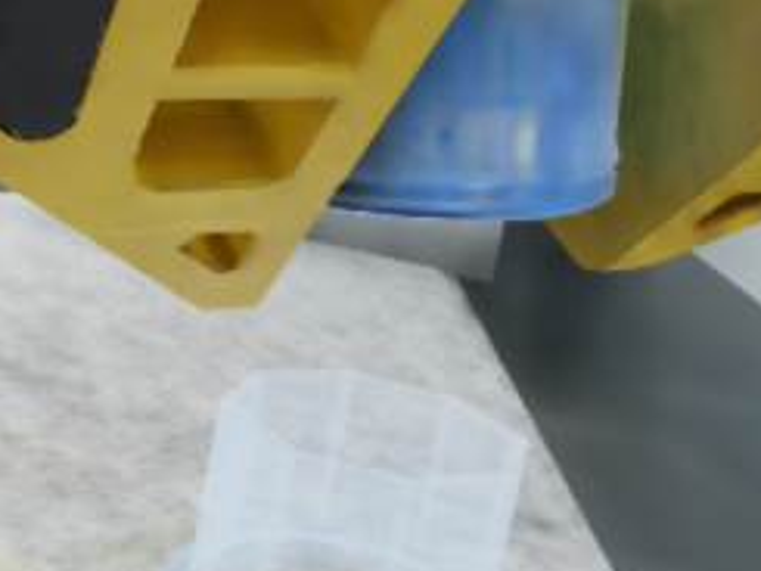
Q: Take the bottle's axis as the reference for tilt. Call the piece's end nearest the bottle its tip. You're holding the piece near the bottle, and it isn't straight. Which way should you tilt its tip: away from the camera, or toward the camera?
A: toward
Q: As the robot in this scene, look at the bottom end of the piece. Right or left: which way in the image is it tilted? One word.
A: right
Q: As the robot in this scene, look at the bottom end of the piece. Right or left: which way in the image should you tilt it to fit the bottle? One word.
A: left
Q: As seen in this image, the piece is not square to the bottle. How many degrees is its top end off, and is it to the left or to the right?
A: 6 degrees, to the left
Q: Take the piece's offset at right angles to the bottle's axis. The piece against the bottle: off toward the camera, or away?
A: away
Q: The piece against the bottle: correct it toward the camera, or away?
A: toward the camera
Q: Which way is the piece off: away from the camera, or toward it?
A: away
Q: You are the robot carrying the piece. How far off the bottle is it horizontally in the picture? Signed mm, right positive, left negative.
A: -1.1 mm
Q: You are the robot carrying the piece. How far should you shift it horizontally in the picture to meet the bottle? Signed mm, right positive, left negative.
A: +1.1 mm
